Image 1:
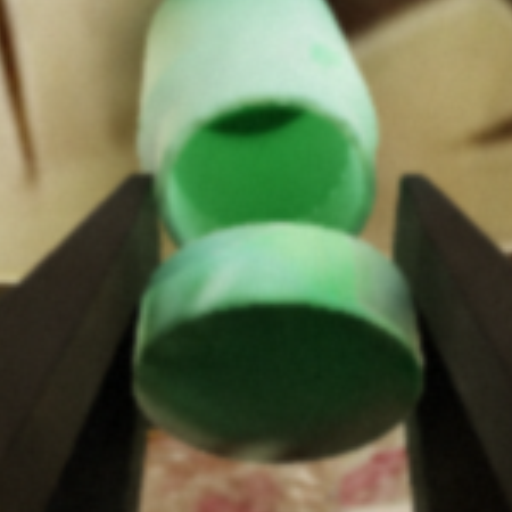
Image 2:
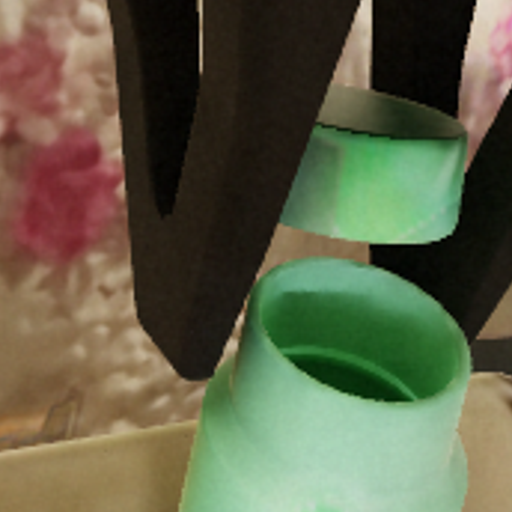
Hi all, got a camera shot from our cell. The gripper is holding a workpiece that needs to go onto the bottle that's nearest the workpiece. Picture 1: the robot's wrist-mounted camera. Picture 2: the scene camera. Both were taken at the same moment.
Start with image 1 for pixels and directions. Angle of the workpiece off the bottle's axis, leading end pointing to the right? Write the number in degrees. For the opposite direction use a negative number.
7
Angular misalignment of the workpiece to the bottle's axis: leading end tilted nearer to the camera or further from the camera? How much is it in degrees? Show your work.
Leading end at (277, 313)
10 mm back along its center line: (278, 387)
If it were straight, that would be at (286, 370)
The difference has a component of 17.4 px further from the camera
At about 7.38 px/mm, that's 17.4 / 7.38 = 2.4 mm
Its back end leans asin(2.4 / 10) = 14° that way, so its leading end points nearer to the camera
So: Nearer, 14 degrees
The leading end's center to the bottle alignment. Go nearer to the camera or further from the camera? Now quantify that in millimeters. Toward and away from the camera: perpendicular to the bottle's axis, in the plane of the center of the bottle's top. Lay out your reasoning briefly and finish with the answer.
Image 1: leading end at (277, 313), bottle at (267, 195)
Image 2: leading end at (328, 200), bottle at (359, 324)
Let g be the gap along the axis, d the offset away from image 1's camera, and s the offset to the right in image 1
s ≈ -1.1 mm
In image 1 it looks 13.0 mm out along the axis: 0.49 g + 0.87 d + 0.01 s = 13.0
In image 2 it looks 11.3 mm out along the axis: 0.84 g + 0.38 d - 0.39 s = 11.3
Solving: g = 8.3 mm, d = 10.3 mm
So: Nearer, 10.3 mm
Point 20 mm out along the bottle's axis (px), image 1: (285, 298)
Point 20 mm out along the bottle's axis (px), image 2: (398, 155)
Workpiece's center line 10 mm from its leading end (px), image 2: (341, 112)
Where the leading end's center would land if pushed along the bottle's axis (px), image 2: (313, 265)
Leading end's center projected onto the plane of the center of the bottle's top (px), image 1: (270, 272)
